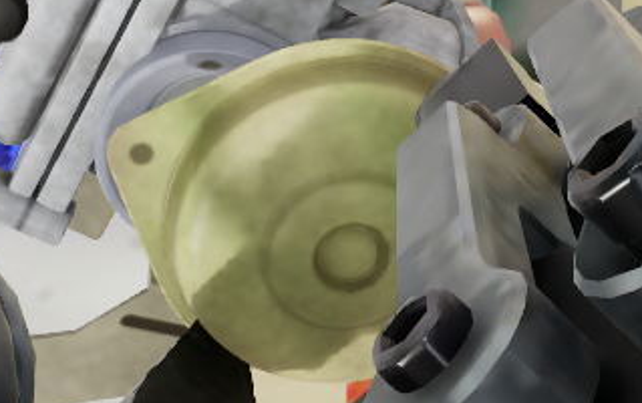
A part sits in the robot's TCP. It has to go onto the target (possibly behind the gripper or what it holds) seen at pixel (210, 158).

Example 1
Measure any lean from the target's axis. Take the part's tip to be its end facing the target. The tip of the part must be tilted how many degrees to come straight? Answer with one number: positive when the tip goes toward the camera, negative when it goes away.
+2°
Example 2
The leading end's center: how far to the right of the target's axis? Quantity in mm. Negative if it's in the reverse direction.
+17.9
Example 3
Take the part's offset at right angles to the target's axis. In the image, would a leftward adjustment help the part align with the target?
Yes
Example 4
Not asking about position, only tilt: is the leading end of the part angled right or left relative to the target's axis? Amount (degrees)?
Left, 7°
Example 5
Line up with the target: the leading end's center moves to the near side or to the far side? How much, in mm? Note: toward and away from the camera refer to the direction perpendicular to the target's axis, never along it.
Near side, 2.5 mm
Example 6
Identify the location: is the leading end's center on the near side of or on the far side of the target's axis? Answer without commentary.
Far side
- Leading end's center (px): [336, 217]
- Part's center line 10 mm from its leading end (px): [349, 251]
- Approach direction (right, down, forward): [-0.06, -0.45, 0.89]
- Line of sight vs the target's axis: 26°
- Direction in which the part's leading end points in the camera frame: [-0.18, -0.41, 0.89]
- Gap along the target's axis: 13.7 mm
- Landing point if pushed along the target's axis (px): [331, 172]
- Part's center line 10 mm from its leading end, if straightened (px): [340, 254]
